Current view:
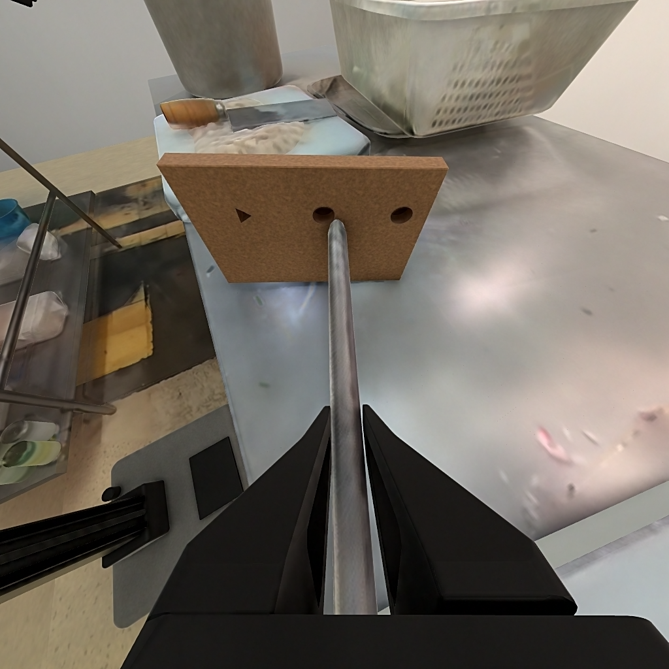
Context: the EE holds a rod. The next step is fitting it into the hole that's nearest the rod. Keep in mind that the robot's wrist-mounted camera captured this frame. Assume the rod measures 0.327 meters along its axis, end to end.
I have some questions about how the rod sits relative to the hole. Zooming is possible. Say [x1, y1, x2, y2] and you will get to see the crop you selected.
[290, 170, 390, 270]
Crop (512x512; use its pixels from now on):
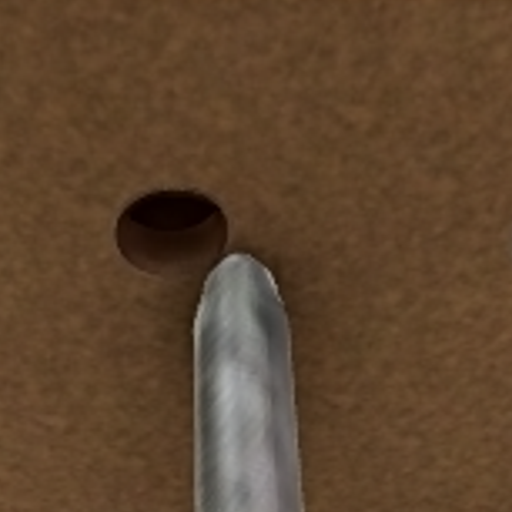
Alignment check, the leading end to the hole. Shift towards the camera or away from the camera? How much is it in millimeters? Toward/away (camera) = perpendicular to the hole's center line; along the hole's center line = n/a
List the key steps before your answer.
Leading end at (238, 265), hole at (171, 235)
Gap along the axis ≈ 1.8 mm
Pushed straight in, it lands at (237, 258)
Its miss has a component of 28.2 px away from the camera
Scale that way ≈ 6.16 px/mm
Offset = 28.2 / 6.16 = 4.6 mm
Answer: towards, 4.6 mm
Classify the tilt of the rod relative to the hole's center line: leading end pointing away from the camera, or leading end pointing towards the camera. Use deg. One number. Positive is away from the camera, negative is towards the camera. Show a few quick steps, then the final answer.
Leading end at (238, 265)
30 mm back along its center line: (245, 406)
If it were straight, that would be at (249, 393)
The difference has a component of 13.0 px away from the camera
At about 5.75 px/mm, that's 13.0 / 5.75 = 2.3 mm
Its rear end leans asin(2.3 / 30) = 4° that way, so its leading end points towards the camera
Answer: -4
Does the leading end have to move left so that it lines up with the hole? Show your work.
Leading end at (238, 265), hole at (171, 235)
Gap along the axis ≈ 1.8 mm
Pushed straight in, it lands at (237, 258)
Its miss has a component of 64.1 px right
Scale that way ≈ 6.34 px/mm
Offset = 64.1 / 6.34 = 10.1 mm
Answer: yes
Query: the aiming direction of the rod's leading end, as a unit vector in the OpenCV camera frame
[-0.03, -0.91, 0.40]
